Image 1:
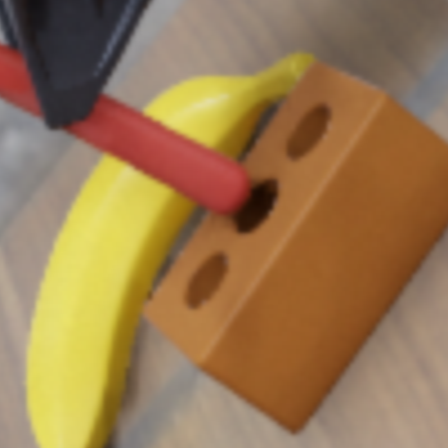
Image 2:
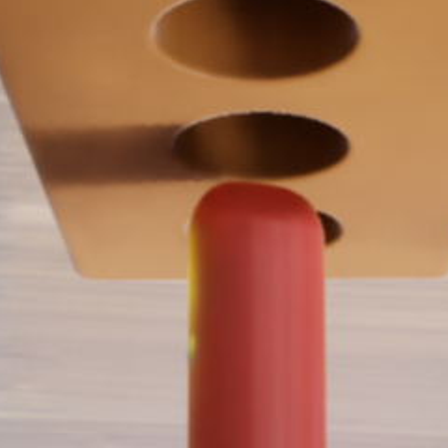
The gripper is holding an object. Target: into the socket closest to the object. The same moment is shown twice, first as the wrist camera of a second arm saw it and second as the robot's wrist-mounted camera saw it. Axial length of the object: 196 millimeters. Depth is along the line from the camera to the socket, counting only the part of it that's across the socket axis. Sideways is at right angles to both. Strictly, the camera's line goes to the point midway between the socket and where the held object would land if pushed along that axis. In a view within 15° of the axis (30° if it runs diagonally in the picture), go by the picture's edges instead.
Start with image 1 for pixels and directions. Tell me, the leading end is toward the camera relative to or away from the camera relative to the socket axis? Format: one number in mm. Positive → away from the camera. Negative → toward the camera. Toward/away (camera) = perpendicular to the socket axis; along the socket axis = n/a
0
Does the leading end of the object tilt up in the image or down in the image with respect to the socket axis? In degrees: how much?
Up, 5.7°
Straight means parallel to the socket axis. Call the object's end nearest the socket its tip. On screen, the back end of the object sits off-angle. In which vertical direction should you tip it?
Up
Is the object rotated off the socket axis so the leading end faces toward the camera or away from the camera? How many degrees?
Toward, 4.6°
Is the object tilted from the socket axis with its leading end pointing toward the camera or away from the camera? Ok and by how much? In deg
Toward, 4.6°
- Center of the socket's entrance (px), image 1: (257, 206)
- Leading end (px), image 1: (243, 198)
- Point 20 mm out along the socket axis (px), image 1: (204, 167)
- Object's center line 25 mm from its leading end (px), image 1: (170, 155)
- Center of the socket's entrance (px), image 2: (260, 148)
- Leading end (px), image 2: (256, 187)
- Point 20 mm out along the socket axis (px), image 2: (261, 323)
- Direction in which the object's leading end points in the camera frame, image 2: [0.08, -0.89, 0.44]
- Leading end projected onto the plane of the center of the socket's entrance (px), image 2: (255, 149)
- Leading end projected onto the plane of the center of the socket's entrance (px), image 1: (255, 206)
